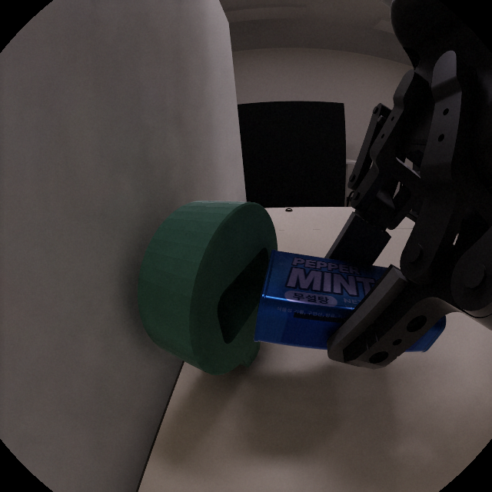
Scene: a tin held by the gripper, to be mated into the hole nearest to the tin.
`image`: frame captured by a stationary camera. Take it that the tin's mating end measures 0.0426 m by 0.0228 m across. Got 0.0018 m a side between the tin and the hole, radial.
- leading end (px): [263, 290]
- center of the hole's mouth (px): [248, 292]
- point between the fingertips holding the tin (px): [346, 305]
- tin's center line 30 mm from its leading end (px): [333, 301]
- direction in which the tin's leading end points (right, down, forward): [-0.98, -0.15, 0.16]
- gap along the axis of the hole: 6.8 mm
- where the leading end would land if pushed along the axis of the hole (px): [249, 287]

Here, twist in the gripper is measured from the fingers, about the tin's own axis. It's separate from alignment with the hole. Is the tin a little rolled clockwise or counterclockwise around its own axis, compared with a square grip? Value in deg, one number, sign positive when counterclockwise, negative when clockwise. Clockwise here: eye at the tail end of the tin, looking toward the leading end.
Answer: -1

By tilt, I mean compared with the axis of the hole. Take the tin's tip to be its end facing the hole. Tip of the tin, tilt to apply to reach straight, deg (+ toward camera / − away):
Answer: -17°

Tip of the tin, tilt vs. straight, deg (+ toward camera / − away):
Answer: 17°

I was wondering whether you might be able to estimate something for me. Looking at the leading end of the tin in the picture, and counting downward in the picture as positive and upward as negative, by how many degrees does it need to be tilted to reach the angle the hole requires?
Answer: -3°
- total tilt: 17°
